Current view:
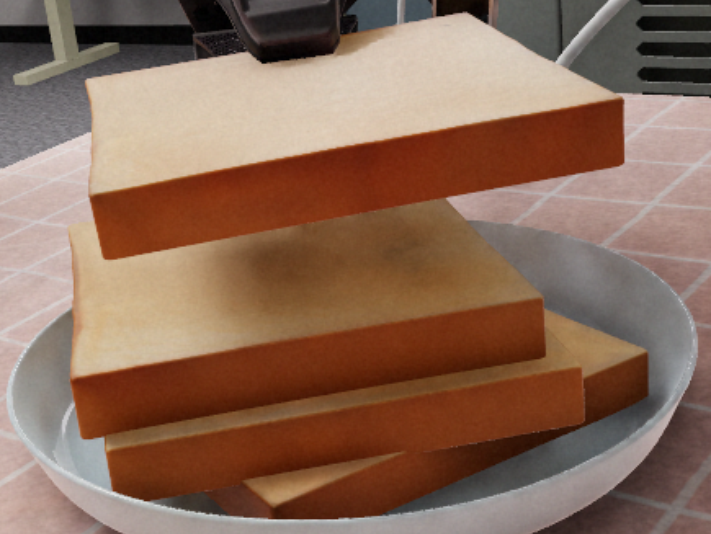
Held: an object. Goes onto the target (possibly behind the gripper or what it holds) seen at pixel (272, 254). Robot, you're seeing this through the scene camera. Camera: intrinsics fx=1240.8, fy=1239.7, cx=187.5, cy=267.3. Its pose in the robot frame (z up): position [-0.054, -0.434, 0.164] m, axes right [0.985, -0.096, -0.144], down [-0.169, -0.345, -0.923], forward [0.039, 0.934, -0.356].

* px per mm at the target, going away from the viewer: 1.3
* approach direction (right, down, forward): [0.14, 0.92, 0.36]
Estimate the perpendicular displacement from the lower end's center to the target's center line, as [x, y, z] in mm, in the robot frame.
[-13.9, 10.4, 0.0]
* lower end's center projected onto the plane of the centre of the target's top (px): [331, 258]
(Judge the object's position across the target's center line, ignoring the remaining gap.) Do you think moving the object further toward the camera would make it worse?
Yes
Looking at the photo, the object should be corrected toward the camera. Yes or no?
No
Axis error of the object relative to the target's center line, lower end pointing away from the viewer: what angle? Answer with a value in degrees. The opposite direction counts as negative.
0.5
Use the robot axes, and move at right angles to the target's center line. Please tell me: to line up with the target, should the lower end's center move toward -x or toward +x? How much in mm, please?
13.9 mm -x
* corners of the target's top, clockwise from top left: [67, 223], [417, 163], [551, 296], [69, 380]
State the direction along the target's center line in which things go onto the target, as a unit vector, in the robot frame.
[0.00, 0.00, -1.00]
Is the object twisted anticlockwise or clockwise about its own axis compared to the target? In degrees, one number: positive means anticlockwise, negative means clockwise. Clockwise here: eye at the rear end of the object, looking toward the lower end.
-0.7
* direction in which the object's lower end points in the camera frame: [0.16, 0.92, 0.36]
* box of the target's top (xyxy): [67, 163, 551, 380]
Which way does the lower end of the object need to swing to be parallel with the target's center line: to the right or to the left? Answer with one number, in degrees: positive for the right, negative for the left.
-0.8
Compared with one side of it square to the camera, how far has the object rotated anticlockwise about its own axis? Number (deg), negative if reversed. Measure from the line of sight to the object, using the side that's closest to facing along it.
8.5
